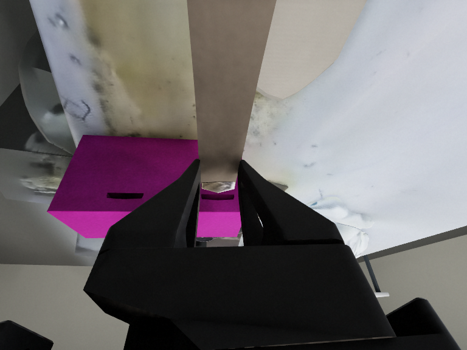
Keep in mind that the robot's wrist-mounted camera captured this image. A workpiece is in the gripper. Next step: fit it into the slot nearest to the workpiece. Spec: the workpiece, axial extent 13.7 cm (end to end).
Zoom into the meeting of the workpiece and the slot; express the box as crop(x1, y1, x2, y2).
crop(140, 90, 310, 260)
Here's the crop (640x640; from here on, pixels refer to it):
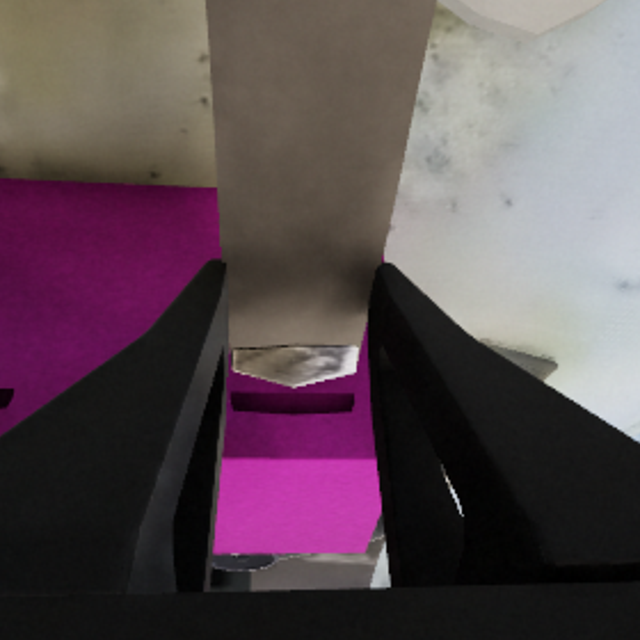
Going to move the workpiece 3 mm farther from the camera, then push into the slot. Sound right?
Not yet. Tilt the workpiece's tail end 3.1 degrees farther from the camera, pivoting on its leading end. Then make that move, and slide it straight in.
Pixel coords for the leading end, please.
x=293, y=383
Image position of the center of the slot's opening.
x=292, y=403
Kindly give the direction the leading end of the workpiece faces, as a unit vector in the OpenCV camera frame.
[-0.09, 0.51, 0.86]
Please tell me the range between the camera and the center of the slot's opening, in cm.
17.9 cm
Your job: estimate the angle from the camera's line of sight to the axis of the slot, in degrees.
27.9
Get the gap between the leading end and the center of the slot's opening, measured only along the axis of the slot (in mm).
14
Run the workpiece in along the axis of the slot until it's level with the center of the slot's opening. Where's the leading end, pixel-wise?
x=290, y=414
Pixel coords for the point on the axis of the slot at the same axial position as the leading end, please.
x=296, y=372
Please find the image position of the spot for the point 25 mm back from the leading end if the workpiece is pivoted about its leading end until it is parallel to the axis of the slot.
x=301, y=314
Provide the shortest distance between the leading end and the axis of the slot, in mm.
3
